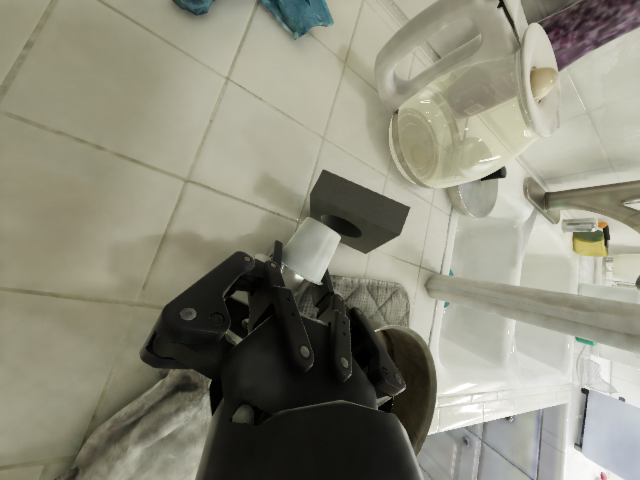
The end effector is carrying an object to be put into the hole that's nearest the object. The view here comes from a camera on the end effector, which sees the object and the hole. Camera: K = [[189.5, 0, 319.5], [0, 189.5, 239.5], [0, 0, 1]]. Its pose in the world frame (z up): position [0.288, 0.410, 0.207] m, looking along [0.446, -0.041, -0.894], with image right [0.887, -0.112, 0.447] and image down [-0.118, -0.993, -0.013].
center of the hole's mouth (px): (340, 226)
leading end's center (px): (324, 227)
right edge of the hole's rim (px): (361, 236)
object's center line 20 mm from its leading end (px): (312, 245)
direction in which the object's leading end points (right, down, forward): [0.51, -0.86, 0.04]
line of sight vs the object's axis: 84°
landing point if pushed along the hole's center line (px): (327, 220)
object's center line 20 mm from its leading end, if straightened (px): (314, 246)
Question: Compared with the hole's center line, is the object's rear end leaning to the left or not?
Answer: yes
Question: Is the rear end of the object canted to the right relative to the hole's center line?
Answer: no
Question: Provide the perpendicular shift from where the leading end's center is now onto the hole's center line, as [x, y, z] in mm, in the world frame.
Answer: [10.4, -7.4, 4.9]
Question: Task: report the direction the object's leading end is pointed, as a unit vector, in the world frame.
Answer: [0.57, 0.79, 0.21]
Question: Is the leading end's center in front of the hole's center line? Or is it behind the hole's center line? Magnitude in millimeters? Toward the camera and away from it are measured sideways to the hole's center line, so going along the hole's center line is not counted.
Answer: Can't tell exactly from this view: probably between 5.0 mm in front and 7.0 mm behind. I'd look again from closer, or from another side.
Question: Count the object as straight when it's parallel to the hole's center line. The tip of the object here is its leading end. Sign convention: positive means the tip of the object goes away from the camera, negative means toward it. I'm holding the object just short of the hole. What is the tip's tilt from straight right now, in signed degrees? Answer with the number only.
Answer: -11
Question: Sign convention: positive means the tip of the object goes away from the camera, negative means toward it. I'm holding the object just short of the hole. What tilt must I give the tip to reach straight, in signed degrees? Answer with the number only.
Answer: 11
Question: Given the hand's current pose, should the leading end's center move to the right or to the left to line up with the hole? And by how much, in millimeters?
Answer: 13.6 mm right
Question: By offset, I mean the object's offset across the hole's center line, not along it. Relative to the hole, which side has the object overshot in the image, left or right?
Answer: Left
